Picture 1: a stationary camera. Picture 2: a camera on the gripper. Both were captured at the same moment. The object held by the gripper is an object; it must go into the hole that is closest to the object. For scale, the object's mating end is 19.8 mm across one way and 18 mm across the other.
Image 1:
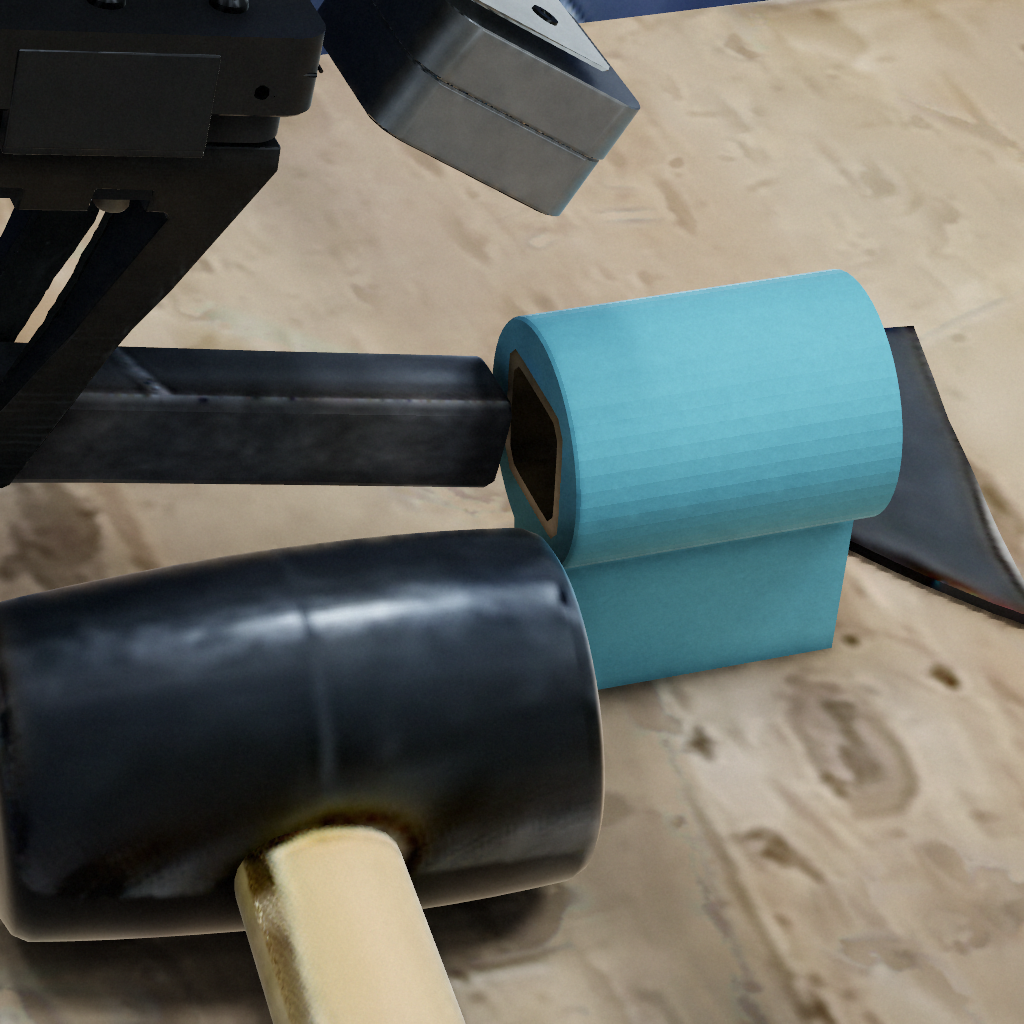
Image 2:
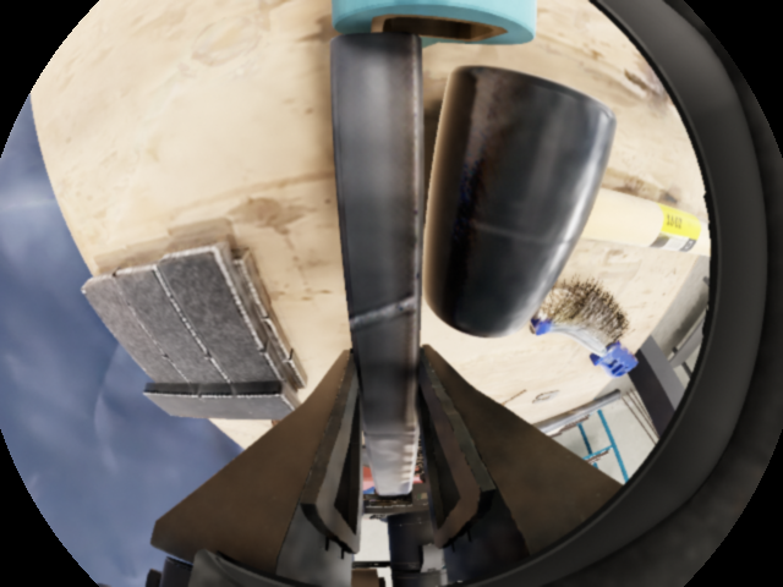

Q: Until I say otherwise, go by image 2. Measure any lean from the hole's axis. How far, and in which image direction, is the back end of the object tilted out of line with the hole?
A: 2° to the right
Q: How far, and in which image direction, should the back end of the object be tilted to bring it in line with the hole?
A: 2° to the left
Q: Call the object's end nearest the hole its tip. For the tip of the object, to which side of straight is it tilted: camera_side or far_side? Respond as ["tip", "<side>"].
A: ["tip", "far_side"]
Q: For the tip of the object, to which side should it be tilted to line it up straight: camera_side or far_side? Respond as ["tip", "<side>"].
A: ["tip", "camera_side"]
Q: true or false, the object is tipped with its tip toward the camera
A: false
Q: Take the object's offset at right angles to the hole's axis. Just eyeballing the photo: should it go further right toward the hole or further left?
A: It should go further right.
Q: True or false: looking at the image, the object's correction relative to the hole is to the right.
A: True
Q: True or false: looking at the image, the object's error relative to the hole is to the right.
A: False
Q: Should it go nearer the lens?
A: Yes
